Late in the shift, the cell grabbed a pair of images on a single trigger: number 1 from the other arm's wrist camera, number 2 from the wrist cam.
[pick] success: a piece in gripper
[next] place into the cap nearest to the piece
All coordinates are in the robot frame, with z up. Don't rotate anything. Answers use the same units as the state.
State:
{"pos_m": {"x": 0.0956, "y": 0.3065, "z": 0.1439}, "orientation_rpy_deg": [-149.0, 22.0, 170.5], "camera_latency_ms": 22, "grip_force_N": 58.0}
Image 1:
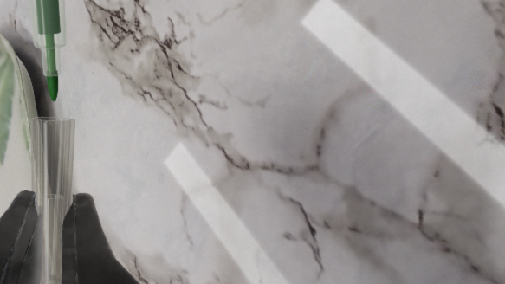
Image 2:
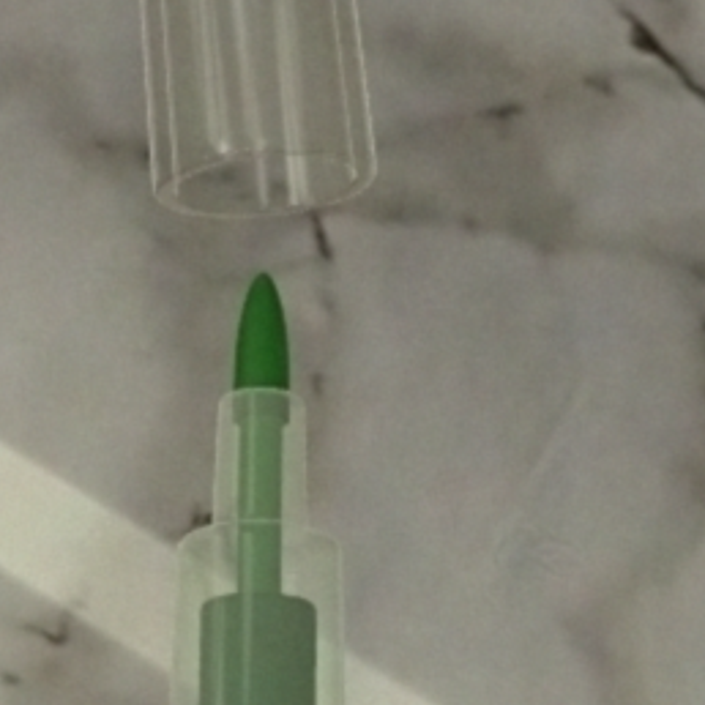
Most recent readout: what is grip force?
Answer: 58.0 N
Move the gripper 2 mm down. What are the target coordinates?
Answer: {"x": 0.0956, "y": 0.3065, "z": 0.1419}
